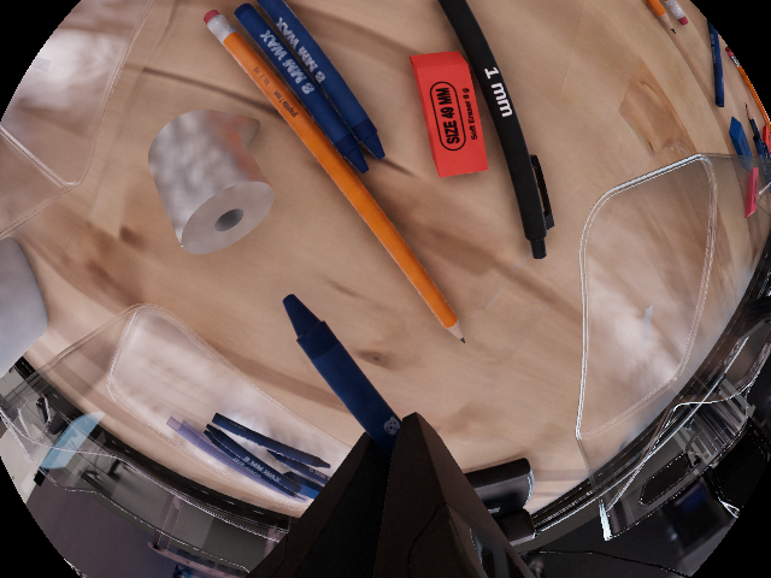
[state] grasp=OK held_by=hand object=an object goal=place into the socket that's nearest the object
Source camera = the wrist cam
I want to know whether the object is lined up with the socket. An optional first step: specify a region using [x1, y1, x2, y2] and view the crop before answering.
[170, 120, 460, 410]
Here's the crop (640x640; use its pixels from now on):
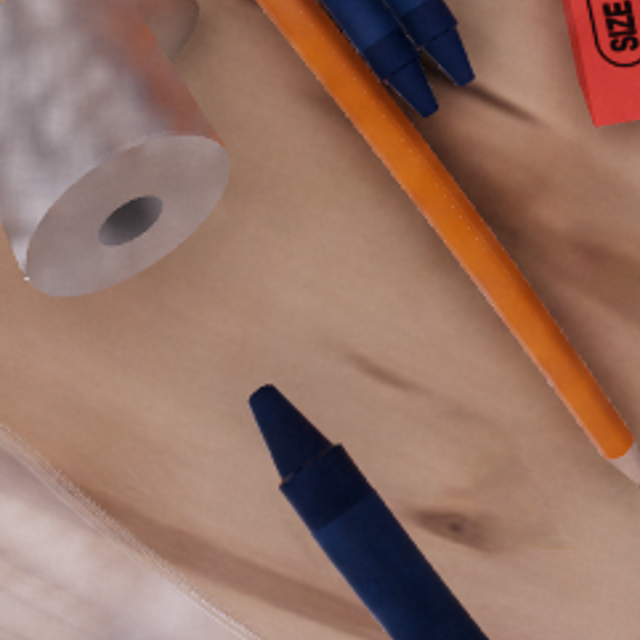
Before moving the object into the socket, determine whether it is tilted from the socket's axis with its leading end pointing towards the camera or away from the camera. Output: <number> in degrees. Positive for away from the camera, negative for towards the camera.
-1
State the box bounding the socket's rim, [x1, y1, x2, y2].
[98, 195, 163, 246]
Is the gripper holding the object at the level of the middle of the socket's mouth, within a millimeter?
no
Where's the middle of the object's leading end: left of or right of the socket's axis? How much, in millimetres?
2 mm right
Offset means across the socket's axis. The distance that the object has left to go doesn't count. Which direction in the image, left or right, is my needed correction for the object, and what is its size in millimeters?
Left, 2 mm
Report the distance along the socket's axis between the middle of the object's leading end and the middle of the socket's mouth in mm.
27 mm
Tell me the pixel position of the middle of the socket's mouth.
(130,221)
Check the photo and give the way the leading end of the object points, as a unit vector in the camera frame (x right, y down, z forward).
[-0.58, -0.82, -0.02]
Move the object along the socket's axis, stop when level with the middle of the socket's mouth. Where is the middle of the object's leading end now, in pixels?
(137,197)
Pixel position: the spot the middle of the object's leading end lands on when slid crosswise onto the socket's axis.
(246,407)
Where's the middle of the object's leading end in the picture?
(258,390)
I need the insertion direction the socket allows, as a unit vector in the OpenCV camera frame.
[-0.59, -0.81, 0.00]
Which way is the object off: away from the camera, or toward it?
toward
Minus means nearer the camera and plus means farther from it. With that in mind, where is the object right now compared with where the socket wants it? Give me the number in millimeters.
-4 mm
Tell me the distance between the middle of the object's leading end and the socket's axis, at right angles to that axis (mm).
5
